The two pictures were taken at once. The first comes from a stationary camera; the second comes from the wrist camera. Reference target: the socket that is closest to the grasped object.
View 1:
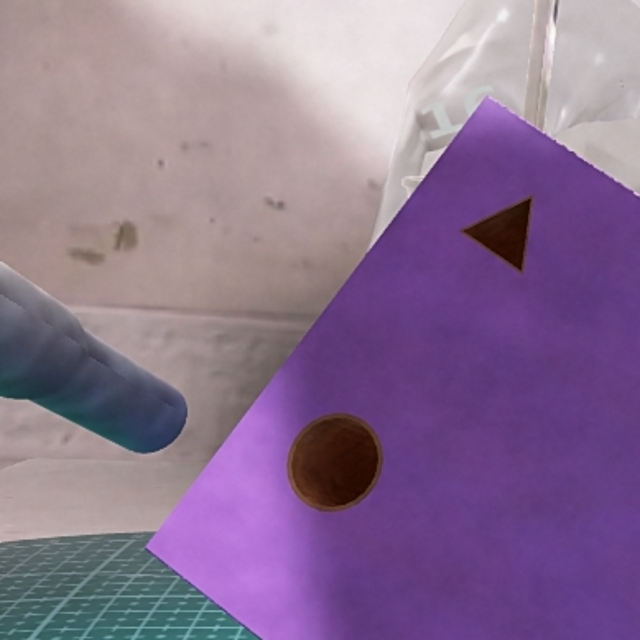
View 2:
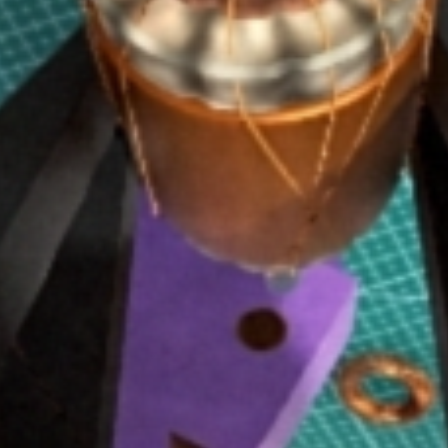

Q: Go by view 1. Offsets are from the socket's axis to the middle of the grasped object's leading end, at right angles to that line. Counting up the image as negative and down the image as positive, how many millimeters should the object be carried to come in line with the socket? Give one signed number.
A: -1.4 mm

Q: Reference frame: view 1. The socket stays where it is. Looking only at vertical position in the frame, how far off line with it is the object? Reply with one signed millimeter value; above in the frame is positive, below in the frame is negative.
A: -1.4 mm

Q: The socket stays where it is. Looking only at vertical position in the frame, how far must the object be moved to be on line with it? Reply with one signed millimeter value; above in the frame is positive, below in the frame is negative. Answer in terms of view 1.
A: +1.4 mm

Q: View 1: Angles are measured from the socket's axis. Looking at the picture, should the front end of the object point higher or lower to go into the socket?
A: higher

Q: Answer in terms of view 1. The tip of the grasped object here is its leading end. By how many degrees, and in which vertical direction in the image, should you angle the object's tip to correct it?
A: 8.0° up

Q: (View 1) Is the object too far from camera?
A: Yes

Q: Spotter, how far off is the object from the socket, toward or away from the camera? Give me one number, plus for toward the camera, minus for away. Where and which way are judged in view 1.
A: -3.9 mm
